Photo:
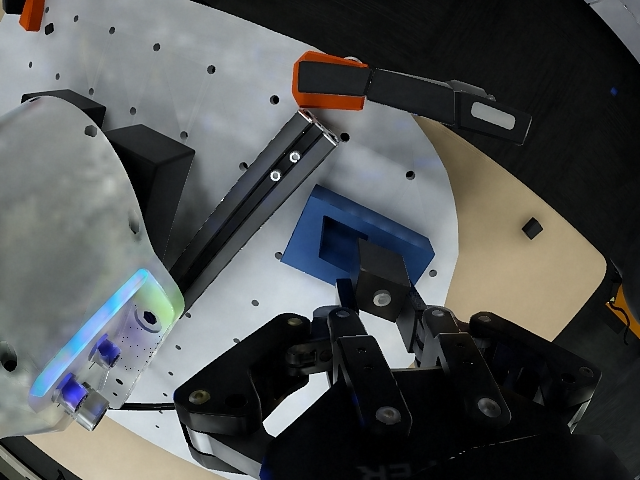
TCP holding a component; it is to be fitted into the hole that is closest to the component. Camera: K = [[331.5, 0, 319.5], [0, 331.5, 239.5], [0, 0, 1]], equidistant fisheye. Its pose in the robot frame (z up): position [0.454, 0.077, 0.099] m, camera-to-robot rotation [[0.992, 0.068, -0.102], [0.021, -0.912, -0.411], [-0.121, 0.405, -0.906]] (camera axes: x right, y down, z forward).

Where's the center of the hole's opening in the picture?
(343, 248)

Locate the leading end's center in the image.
(374, 265)

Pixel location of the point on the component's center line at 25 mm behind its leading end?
(379, 298)

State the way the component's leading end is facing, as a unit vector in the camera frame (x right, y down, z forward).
[0.03, -0.56, 0.83]

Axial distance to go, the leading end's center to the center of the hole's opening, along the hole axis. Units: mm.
4.3 mm

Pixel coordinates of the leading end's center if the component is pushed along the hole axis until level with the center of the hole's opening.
(374, 261)

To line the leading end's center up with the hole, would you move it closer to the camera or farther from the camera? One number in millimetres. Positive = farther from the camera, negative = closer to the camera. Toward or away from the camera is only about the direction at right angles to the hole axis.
-7.0

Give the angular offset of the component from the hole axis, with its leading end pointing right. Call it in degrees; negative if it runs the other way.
-5

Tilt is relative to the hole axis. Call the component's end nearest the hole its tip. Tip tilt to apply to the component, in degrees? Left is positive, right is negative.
-5°

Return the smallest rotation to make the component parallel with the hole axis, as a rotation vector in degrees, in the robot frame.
[-10, -5, 0]

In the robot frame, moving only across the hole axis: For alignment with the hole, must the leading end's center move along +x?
No

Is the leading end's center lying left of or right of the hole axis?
Right

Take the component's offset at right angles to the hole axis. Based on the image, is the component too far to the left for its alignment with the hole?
No

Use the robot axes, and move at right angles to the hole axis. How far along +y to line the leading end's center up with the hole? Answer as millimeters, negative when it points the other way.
6.3

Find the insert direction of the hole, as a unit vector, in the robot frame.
[0.00, 0.00, -1.00]

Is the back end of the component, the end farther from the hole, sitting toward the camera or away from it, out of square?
Away from it

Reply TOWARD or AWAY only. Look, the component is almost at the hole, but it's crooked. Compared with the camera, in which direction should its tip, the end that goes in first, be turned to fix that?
AWAY
